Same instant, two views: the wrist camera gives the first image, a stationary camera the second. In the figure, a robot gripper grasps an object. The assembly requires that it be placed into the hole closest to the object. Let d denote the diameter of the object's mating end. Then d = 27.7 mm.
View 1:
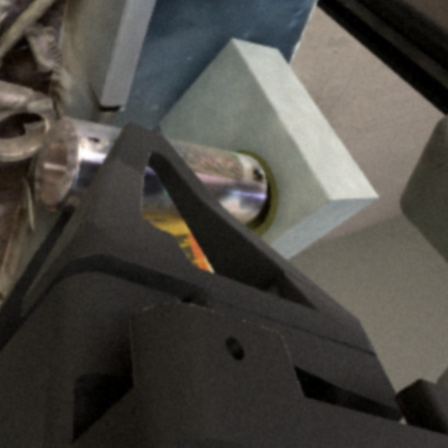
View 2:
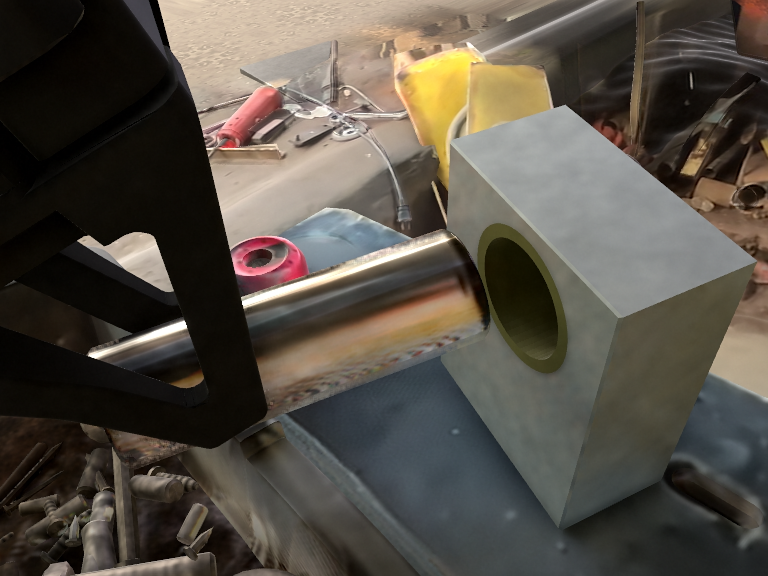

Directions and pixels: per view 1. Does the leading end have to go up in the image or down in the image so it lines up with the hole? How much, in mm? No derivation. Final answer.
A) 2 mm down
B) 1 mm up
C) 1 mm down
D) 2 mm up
A
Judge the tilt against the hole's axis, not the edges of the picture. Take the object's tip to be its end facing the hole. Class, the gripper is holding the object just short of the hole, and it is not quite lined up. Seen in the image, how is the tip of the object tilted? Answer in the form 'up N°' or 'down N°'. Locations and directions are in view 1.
down 6°
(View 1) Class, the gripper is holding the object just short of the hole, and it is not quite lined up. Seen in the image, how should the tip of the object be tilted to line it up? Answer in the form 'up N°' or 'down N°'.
up 6°
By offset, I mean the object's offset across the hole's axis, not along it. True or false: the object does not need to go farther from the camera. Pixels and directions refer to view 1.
False
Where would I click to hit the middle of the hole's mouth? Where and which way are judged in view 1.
(242, 194)
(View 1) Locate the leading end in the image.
(240, 189)
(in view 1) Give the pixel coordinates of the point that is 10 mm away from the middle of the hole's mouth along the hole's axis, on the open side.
(225, 194)
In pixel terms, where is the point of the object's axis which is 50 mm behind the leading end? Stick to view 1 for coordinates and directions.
(140, 176)
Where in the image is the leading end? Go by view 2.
(464, 283)
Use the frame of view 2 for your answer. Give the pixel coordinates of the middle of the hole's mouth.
(518, 298)
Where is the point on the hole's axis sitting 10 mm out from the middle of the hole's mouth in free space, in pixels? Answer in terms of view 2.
(481, 313)
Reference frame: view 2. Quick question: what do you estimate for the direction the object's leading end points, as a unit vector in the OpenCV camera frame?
[0.92, -0.34, 0.20]
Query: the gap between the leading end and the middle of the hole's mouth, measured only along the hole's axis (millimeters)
10 mm
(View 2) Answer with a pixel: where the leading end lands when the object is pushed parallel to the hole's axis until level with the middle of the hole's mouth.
(500, 269)
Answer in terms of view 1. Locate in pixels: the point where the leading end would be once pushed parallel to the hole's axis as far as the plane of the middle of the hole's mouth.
(257, 188)
